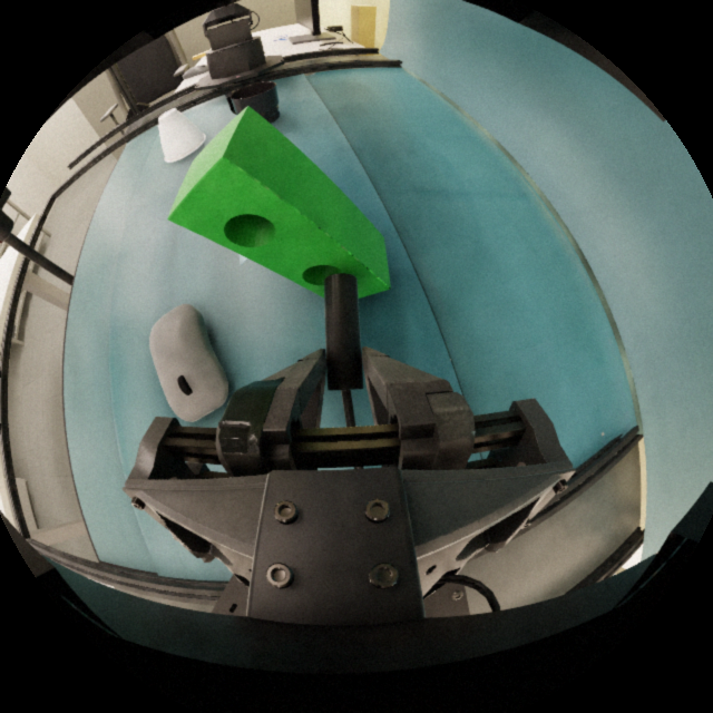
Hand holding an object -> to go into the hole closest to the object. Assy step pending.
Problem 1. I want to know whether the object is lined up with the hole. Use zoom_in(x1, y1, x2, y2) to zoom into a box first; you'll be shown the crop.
zoom_in(250, 230, 410, 390)
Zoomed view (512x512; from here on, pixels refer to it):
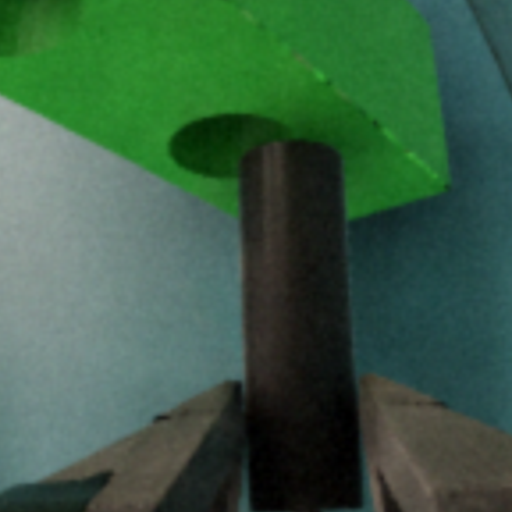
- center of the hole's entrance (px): (233, 148)
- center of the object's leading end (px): (290, 160)
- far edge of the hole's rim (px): (236, 178)
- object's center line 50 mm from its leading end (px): (301, 398)
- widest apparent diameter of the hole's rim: 132 px
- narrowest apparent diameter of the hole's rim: 66 px
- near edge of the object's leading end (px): (291, 137)
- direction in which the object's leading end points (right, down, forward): [-0.06, -0.99, 0.13]
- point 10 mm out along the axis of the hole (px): (234, 189)
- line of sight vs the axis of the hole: 60 deg
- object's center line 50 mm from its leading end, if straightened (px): (301, 394)
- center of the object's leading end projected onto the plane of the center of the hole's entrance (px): (289, 143)
